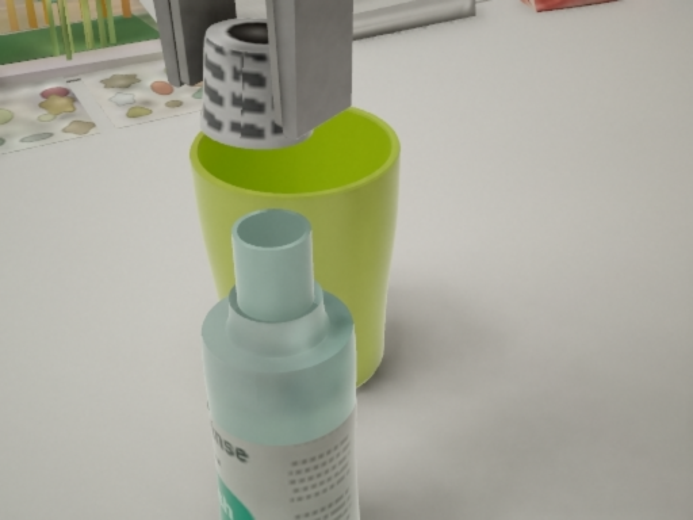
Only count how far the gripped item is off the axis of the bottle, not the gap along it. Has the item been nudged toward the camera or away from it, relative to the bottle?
Away from it
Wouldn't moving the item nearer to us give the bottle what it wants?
Yes
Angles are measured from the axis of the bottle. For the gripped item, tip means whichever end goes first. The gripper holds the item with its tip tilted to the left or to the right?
The tip is tilted to the left.
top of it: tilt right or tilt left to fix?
left
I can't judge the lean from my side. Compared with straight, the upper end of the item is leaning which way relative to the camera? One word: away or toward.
away
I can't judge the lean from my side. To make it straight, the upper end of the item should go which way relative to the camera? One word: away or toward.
toward
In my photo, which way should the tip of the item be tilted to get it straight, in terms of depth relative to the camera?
Away from the camera
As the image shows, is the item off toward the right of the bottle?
No
